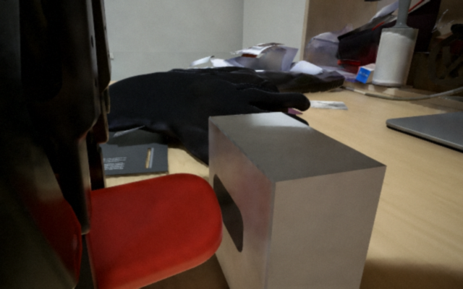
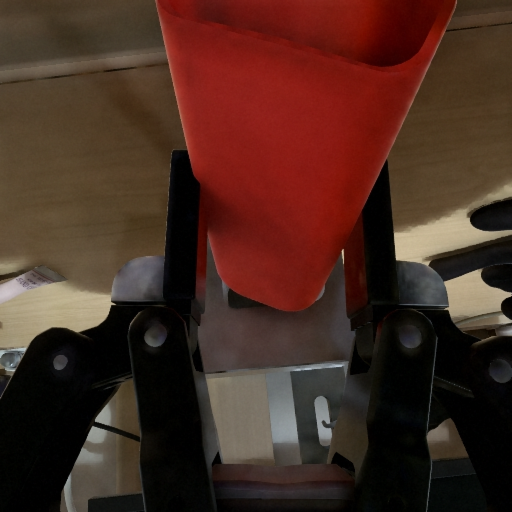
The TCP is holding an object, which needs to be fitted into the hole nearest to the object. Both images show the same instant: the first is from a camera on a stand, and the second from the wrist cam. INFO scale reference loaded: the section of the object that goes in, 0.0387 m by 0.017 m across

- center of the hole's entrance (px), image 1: [225, 208]
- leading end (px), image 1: [218, 207]
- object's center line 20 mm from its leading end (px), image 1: [168, 221]
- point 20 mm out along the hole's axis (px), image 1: [177, 216]
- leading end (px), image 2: [268, 287]
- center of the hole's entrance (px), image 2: [273, 282]
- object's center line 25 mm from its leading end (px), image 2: [271, 256]
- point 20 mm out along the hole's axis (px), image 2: [275, 267]
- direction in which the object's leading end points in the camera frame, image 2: [-0.01, 0.47, 0.88]
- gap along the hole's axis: 4.0 mm
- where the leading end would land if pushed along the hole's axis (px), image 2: [268, 290]
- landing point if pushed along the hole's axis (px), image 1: [227, 205]

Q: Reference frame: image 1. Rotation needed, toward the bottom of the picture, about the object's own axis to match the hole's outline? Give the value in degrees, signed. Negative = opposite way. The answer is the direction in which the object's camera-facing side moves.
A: -27

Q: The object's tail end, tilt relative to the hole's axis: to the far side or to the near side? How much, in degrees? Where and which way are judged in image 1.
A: 7° to the far side

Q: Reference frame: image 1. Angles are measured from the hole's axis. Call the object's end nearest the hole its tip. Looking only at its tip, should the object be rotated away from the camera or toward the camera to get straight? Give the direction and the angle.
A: Away from the camera, 7°

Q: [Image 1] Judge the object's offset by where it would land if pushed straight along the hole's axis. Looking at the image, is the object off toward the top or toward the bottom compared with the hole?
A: It's off toward the top of the image.

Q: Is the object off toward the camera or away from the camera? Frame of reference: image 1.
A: toward the camera

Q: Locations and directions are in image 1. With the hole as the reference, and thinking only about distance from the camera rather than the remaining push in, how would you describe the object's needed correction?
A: Further from the camera

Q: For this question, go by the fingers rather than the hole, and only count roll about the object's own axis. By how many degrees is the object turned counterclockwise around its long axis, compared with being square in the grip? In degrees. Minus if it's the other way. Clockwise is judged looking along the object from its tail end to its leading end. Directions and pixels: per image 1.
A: -21

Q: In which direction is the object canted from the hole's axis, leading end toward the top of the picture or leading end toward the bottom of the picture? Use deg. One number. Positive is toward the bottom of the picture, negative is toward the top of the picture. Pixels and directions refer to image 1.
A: -7

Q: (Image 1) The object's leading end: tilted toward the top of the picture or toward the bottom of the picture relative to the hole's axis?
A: up
